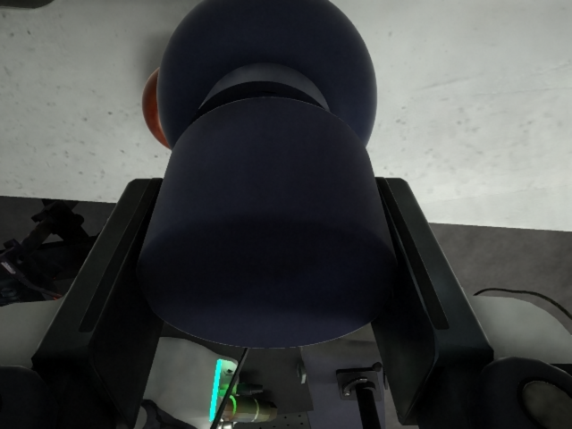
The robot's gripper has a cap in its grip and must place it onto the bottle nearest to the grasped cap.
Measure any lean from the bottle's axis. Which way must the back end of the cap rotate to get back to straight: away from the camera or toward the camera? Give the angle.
Toward the camera, 16°
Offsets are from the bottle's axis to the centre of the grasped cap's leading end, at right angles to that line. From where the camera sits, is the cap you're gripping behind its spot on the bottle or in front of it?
Behind
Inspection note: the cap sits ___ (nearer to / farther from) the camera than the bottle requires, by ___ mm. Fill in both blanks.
Farther from, 2 mm
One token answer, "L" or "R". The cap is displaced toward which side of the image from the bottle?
R
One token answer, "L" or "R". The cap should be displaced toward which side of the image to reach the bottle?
L
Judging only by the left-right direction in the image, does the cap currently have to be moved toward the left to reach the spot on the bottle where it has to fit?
Yes
